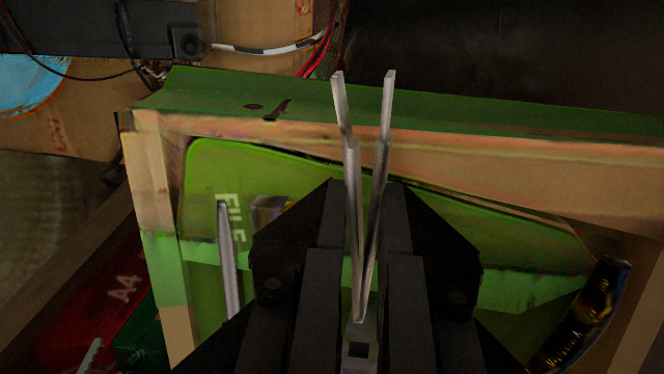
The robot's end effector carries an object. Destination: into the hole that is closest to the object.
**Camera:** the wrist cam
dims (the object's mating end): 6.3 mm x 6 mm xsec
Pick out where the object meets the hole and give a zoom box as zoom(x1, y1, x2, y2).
zoom(320, 220, 470, 370)
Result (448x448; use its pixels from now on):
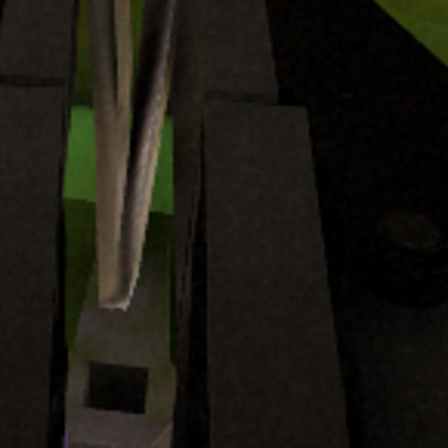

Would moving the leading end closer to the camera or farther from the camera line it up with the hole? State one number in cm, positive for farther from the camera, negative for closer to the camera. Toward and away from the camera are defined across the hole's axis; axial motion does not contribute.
0.15

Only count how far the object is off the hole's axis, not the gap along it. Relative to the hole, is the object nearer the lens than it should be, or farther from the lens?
Nearer

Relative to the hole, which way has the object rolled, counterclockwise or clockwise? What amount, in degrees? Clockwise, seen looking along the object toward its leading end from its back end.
9.9° clockwise

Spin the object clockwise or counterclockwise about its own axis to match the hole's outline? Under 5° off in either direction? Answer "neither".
counterclockwise

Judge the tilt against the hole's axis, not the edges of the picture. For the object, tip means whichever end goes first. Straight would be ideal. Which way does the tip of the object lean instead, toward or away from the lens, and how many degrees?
Away from the lens, 7.8°
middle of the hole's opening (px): [116, 387]
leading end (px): [118, 292]
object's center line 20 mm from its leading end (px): [123, 187]
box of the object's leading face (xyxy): [98, 271, 138, 313]
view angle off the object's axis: 38.5°
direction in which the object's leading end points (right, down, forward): [0.00, 0.82, 0.57]
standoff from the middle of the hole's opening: 1.91 cm
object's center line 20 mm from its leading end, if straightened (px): [122, 171]
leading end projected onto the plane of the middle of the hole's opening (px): [115, 396]
